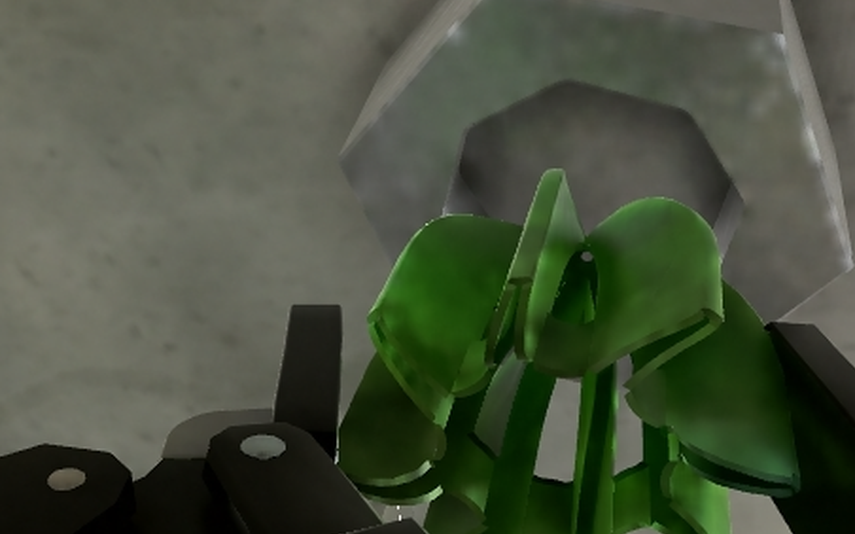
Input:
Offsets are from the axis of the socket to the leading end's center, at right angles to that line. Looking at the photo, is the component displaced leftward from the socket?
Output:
No
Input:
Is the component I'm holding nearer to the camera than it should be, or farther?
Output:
It's nearer than it should be.
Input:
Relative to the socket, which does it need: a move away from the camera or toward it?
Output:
away
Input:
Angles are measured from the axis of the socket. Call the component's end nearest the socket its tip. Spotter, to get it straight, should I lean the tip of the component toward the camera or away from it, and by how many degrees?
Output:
Toward the camera, 2.4°
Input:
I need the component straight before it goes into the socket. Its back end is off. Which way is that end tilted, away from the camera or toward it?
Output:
Toward the camera.
